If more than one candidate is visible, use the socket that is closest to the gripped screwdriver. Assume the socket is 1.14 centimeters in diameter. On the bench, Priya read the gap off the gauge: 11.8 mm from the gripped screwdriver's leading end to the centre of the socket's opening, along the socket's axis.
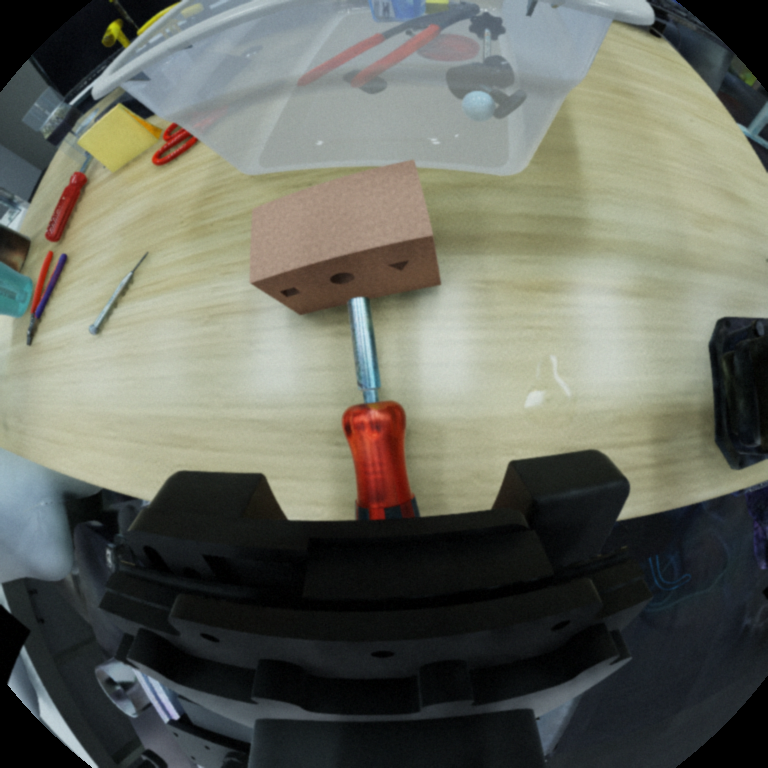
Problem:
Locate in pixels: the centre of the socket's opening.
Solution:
[342, 278]
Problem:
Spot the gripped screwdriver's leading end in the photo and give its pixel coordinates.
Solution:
[358, 299]
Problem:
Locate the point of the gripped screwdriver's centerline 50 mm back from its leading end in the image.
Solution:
[372, 411]
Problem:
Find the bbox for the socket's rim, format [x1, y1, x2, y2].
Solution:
[329, 272, 354, 283]
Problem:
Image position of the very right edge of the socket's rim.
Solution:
[354, 277]
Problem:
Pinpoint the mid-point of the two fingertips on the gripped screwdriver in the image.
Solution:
[388, 528]
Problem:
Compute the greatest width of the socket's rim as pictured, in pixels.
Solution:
25 px
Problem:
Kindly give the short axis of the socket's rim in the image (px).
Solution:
11 px
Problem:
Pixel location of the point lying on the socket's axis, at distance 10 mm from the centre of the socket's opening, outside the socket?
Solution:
[344, 298]
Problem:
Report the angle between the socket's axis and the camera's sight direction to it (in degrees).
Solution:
63°
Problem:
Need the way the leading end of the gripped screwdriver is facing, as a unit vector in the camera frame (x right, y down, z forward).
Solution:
[-0.13, -0.99, 0.03]
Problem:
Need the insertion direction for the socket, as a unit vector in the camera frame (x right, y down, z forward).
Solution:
[-0.13, -0.98, 0.13]
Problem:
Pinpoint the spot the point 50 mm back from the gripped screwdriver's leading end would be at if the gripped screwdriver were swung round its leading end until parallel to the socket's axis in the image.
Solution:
[372, 411]
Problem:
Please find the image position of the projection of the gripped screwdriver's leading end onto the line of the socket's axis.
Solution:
[344, 301]
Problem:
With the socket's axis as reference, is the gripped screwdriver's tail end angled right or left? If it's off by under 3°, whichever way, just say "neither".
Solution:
neither
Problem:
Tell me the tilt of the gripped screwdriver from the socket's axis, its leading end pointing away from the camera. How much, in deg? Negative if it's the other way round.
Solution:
-6
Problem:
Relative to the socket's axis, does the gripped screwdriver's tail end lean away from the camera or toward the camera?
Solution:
Away
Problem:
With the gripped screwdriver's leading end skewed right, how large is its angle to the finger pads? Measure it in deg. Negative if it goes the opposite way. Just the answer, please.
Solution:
-4
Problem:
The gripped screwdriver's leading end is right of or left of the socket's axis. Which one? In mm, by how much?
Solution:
Right, 6.3 mm
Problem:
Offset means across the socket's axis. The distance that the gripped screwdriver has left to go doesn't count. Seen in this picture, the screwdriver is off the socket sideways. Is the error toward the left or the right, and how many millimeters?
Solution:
Toward the right, 6.3 mm
